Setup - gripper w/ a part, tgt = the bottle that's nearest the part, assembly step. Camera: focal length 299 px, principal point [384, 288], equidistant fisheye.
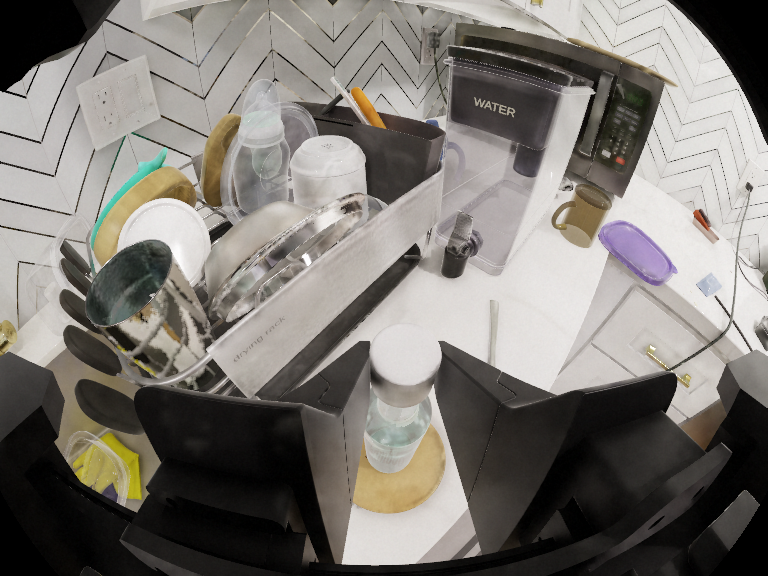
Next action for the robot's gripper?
Shift the part 3.1 mm farther from the camera. Then push it straight on.
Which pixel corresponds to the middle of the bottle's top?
[400, 389]
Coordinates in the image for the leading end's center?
[401, 378]
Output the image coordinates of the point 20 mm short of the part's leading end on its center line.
[405, 352]
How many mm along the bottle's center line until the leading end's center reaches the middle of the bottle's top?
17.1 mm
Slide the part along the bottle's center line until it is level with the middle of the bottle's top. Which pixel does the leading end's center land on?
[398, 395]
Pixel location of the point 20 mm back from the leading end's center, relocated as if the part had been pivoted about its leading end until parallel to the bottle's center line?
[406, 351]
